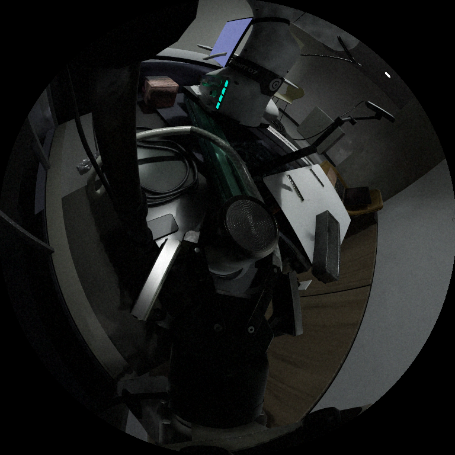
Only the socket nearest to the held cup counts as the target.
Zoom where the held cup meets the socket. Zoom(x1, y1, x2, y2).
zoom(160, 220, 280, 340)
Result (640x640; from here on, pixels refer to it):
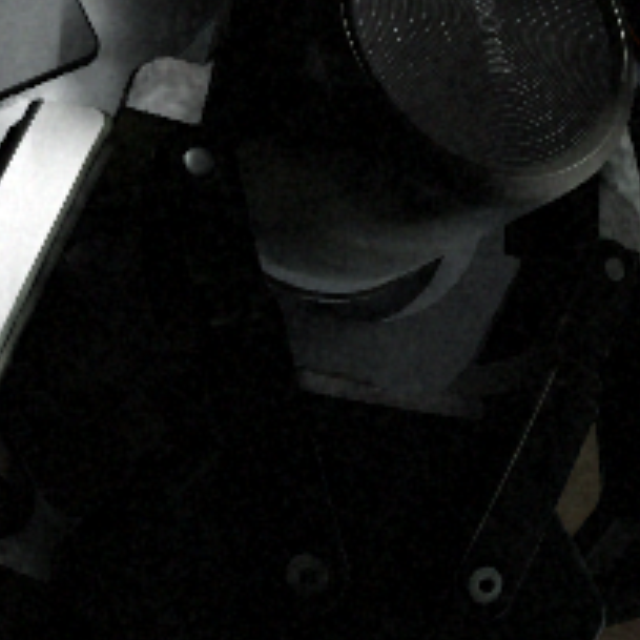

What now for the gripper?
Shift the held cup 15 mm right. Then push it straight in.
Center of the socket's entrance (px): [365, 183]
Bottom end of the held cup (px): [325, 157]
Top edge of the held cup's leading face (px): [325, 27]
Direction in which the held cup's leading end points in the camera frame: [-0.40, 0.41, 0.82]
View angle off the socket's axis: 27.6°
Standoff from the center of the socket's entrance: 14 mm
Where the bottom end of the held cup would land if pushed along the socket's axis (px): [304, 173]
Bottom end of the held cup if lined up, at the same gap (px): [389, 169]
